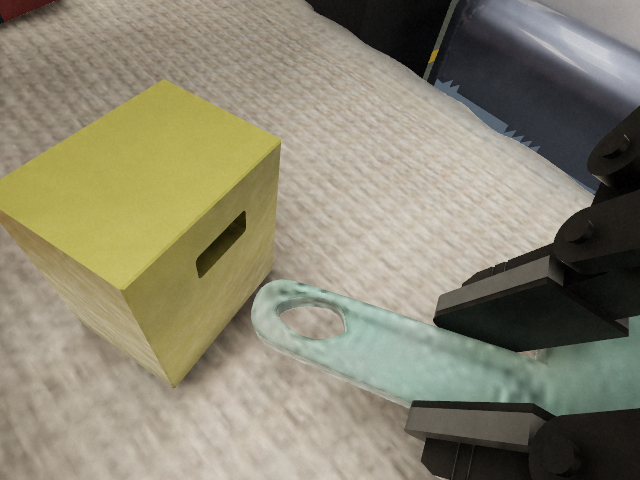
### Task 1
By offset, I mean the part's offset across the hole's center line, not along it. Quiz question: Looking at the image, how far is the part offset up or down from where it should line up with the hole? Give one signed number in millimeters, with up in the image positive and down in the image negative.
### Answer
-8.9 mm
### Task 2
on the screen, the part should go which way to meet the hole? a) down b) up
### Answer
b
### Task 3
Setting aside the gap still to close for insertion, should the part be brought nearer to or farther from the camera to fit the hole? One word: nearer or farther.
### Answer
nearer
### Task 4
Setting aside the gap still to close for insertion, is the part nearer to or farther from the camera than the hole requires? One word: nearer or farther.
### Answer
farther
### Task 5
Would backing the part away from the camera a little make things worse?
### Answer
Yes
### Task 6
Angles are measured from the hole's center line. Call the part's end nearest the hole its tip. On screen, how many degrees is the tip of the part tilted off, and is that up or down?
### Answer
11°, down
